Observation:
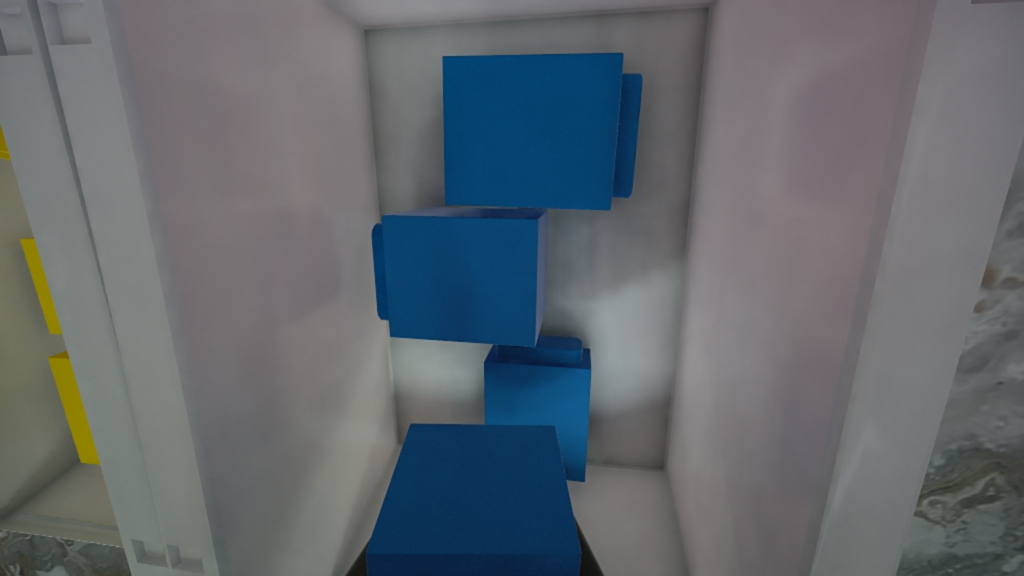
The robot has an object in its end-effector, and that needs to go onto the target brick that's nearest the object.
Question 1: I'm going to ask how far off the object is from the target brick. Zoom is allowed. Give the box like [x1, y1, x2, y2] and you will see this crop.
[320, 216, 680, 576]
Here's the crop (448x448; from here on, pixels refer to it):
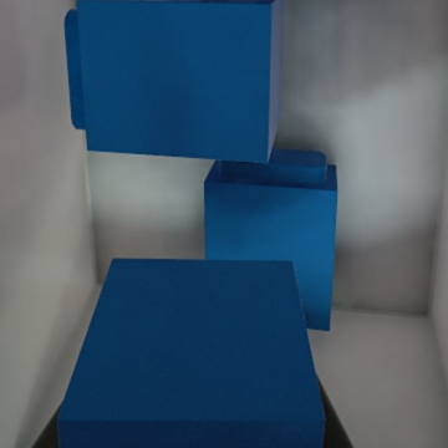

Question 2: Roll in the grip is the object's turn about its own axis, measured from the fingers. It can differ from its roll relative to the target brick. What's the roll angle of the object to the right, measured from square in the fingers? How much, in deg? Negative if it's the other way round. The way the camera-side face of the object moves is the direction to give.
+2

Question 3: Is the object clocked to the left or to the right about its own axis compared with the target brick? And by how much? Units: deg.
Right, 2°

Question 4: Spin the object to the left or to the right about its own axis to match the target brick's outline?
Left

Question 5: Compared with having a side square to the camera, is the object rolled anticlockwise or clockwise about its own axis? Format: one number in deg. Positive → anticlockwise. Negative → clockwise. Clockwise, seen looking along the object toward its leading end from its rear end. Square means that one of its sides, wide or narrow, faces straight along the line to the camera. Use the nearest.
+2

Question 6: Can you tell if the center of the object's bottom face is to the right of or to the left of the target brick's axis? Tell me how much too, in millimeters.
Left, 9.0 mm

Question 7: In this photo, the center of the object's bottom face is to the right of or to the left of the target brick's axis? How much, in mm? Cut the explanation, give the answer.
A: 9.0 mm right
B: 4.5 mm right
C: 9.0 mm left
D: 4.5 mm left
C

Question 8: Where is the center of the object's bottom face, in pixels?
[201, 347]

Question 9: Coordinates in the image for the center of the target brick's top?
[267, 258]

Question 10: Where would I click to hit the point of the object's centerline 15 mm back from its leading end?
[197, 418]

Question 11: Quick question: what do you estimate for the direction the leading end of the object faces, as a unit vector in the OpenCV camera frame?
[-0.03, -0.29, 0.96]

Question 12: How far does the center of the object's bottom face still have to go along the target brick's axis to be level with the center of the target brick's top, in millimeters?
32.8 mm

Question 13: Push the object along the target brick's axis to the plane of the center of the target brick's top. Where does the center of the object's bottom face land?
[231, 251]
